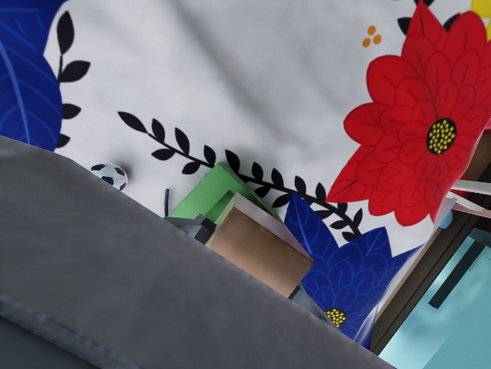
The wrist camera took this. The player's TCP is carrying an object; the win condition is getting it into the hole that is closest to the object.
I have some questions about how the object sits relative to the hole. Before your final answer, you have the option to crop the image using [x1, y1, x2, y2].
[160, 130, 340, 310]
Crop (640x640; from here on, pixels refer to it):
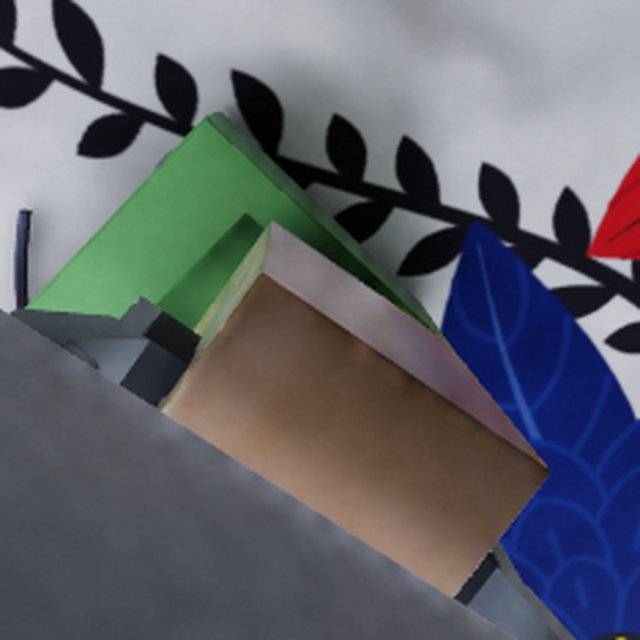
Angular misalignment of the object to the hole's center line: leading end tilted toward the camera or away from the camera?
Away
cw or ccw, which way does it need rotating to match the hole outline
cw
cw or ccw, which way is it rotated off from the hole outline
ccw
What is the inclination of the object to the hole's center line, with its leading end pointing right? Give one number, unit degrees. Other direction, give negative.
1
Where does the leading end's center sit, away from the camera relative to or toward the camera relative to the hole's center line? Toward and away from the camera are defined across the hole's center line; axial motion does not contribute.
Toward
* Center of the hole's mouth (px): x=250, y=356
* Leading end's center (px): x=298, y=368
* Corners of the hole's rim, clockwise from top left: x=245, y=212, x=397, y=351, x=254, y=486, x=99, y=362
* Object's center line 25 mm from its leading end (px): x=300, y=415
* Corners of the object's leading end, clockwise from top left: x=272, y=219, x=447, y=341, x=322, y=508, x=147, y=394
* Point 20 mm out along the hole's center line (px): x=246, y=394
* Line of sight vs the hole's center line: 28°
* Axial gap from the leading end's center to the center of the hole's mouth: 14.1 mm
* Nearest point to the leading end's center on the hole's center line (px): x=248, y=382
